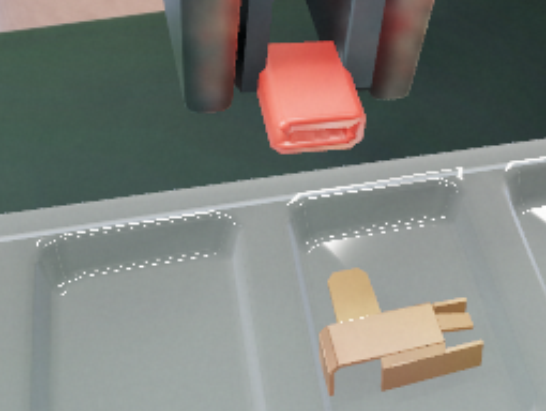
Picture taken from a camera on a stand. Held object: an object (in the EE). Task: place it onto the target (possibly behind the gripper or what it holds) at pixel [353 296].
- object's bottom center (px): [305, 112]
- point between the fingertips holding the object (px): [281, 29]
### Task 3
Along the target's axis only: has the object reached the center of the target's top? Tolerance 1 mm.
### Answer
no
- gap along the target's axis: 26.1 mm
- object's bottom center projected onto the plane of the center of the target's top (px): [310, 305]
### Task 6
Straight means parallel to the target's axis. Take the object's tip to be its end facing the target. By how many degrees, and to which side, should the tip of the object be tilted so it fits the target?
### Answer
6° to the right
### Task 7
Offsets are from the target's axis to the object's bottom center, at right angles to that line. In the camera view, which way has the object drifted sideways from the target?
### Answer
To the left
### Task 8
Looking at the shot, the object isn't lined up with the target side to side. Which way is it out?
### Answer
Left
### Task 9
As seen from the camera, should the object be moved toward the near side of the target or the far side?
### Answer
far
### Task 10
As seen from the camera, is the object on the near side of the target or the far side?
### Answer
near
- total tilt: 6 degrees
